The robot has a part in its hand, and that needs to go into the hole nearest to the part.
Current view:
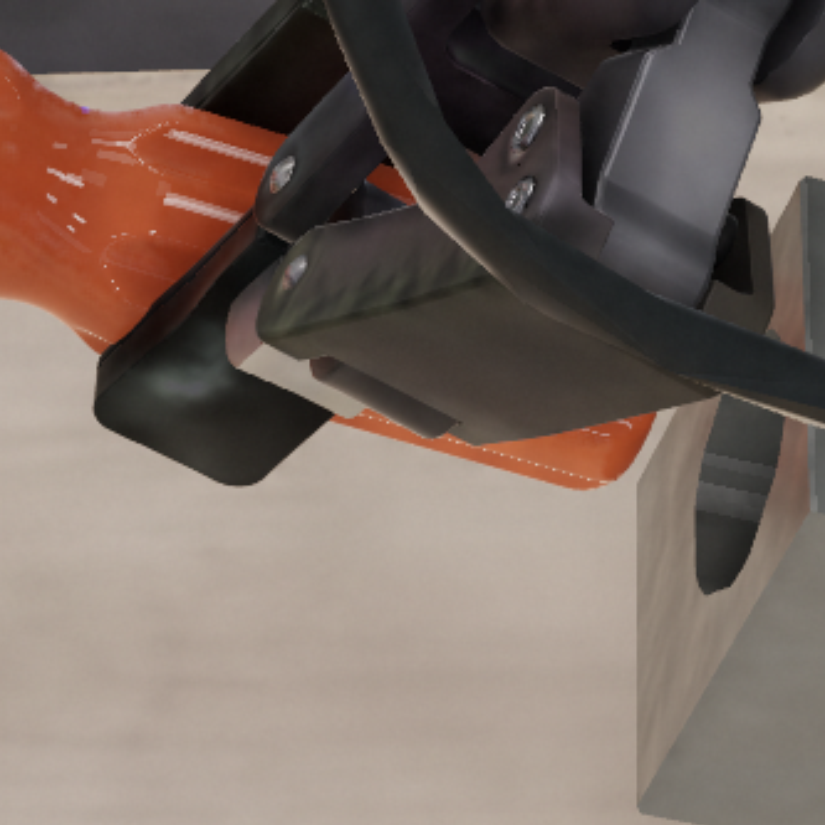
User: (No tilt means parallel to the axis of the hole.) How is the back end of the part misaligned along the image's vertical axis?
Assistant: Tilted up

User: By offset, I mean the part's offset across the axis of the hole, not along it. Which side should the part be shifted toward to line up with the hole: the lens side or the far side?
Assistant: the lens side

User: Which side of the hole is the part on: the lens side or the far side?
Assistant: the far side

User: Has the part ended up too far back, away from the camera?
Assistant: Yes

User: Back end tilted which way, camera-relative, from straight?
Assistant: Away from the camera.

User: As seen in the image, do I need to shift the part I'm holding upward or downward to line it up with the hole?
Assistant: downward
